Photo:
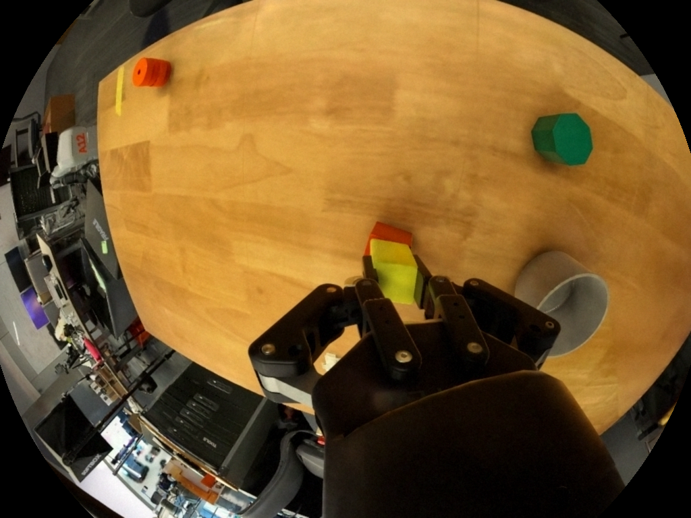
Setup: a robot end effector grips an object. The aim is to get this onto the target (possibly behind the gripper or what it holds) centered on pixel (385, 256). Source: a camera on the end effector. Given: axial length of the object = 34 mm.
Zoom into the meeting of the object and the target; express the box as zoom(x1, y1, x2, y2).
zoom(350, 200, 460, 310)
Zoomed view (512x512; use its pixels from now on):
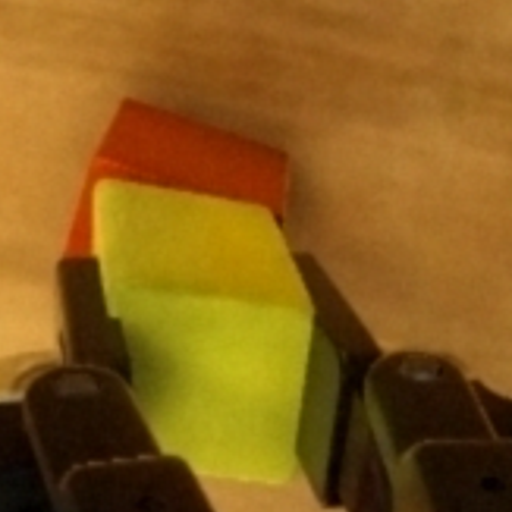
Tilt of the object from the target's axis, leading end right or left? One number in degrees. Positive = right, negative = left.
-14.0
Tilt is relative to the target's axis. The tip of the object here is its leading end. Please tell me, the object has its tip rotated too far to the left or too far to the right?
Too far to the left.
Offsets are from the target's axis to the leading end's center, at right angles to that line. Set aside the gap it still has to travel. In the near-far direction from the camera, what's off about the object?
It's too near the camera.
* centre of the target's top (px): (163, 260)
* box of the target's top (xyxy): [47, 151, 287, 363]
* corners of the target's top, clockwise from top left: (93, 151), (287, 218), (228, 363), (47, 299)
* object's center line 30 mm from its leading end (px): (207, 374)
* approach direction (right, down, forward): [0.26, -0.42, 0.87]
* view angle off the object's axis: 28.9 degrees
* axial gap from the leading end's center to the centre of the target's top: 6 mm
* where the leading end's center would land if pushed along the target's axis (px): (183, 256)
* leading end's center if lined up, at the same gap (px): (159, 277)
